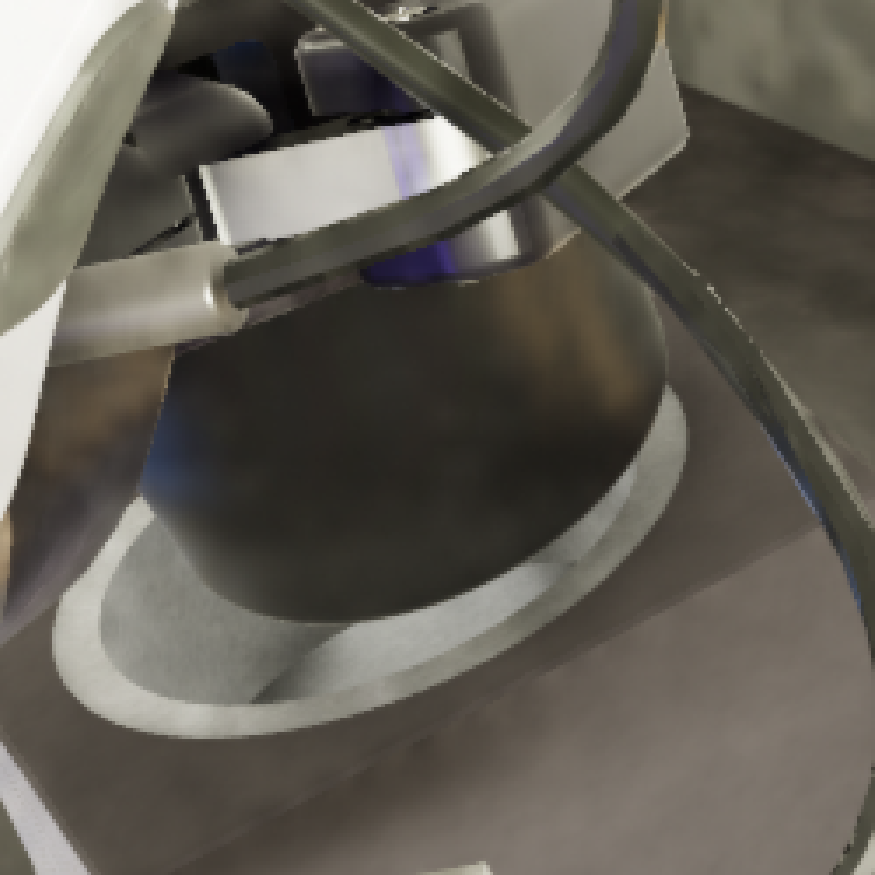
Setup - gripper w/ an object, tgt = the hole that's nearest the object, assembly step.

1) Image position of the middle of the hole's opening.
(368, 530)

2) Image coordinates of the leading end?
(427, 447)

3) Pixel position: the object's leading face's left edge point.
(194, 562)

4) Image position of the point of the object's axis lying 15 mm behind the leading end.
(382, 363)

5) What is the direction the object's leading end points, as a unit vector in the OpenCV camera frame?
[0.33, 0.71, 0.62]

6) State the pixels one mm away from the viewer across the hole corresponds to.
3.6

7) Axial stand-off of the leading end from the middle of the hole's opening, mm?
5.2 mm

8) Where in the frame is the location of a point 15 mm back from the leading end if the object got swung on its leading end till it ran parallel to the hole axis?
(387, 352)

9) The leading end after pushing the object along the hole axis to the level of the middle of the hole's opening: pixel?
(440, 479)

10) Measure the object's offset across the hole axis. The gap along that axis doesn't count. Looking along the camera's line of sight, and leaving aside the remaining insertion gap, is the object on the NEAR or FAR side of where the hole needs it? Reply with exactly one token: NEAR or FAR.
FAR

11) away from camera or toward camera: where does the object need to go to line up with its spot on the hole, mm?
toward camera, 5.1 mm

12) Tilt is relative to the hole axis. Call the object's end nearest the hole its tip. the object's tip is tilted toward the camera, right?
no

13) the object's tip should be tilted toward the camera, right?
yes

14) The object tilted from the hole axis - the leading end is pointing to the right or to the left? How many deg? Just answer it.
4° right

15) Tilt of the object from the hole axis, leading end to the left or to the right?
Right
